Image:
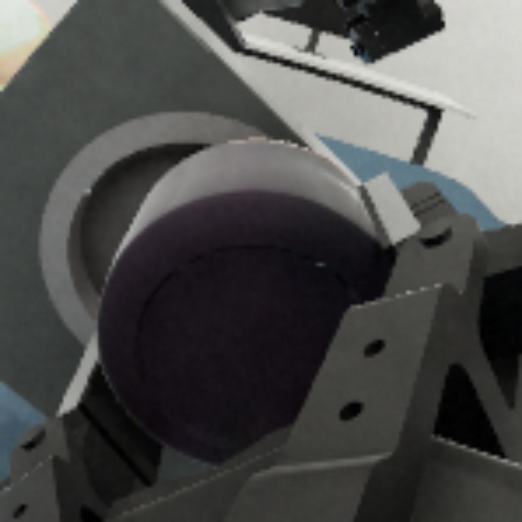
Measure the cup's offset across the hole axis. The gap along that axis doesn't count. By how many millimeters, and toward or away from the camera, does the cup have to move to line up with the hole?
7.6 mm away from the camera.

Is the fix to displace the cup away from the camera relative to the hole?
Yes

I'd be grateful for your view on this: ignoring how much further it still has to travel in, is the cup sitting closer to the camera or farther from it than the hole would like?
closer

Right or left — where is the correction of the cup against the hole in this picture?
Left

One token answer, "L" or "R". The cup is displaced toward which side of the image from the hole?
R
